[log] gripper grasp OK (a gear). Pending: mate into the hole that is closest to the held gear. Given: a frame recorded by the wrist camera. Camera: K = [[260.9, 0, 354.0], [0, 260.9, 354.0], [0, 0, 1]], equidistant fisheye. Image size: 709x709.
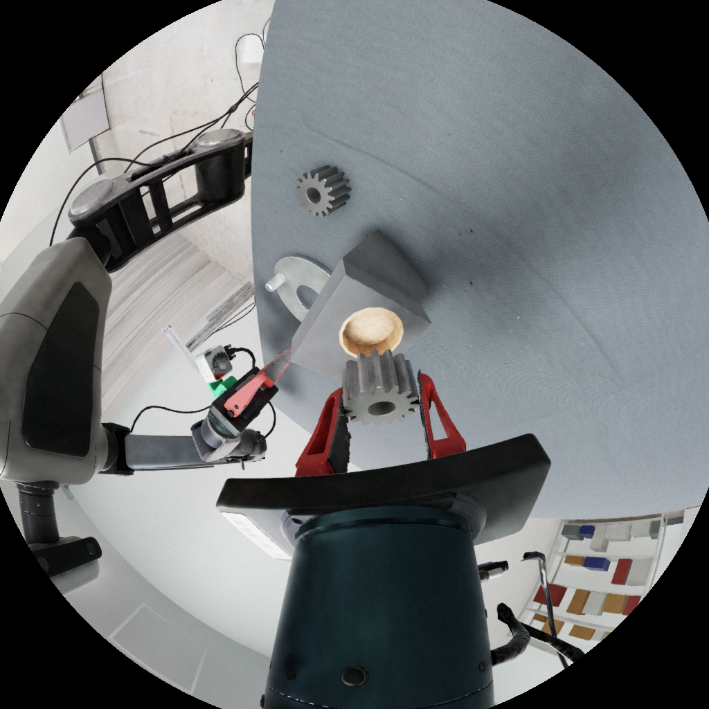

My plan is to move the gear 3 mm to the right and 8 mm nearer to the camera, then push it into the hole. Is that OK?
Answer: No. That move goes the wrong way. Swing the gear's rear end 4.8° to the right and 4.9° nearer to the camera, pivoting on its leading end. Shift the gear 3 mm to the right and 8 mm further from the camera. Then slide it straight in.
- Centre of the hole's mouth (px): x=371, y=335
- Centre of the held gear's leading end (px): x=376, y=372
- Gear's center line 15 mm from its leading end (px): x=379, y=393
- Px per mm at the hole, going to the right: 1.3
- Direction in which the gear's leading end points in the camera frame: [-0.05, -0.74, 0.67]
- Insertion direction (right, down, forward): [-0.12, -0.66, 0.74]
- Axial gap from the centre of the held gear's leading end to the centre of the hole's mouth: 45 mm
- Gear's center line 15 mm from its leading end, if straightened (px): x=381, y=391
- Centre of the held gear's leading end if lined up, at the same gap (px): x=383, y=379
